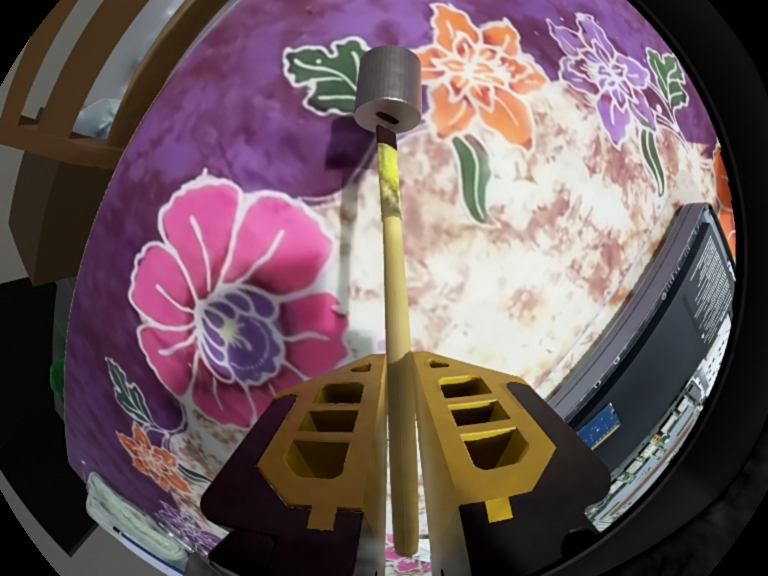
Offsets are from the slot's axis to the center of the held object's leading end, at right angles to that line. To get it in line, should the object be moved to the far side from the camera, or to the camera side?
To the camera side, 5.9 mm.
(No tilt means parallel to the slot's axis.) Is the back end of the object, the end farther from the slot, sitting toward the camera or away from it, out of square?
Toward the camera
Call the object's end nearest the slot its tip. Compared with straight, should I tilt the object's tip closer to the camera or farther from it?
Closer to the camera.
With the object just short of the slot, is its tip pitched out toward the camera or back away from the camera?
Back away from the camera
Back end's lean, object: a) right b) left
a
